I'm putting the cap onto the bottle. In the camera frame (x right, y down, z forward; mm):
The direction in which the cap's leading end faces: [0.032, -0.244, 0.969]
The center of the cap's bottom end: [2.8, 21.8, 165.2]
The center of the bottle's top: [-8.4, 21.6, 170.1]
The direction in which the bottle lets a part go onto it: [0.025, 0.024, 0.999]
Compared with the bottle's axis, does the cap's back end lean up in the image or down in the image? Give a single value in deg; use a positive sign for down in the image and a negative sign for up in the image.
16
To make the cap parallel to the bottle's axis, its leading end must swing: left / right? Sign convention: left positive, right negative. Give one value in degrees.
0
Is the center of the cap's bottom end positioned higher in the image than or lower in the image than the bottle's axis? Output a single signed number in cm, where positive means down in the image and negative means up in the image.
0.03
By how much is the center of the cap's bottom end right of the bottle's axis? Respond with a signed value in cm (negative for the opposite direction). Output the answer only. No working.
1.13
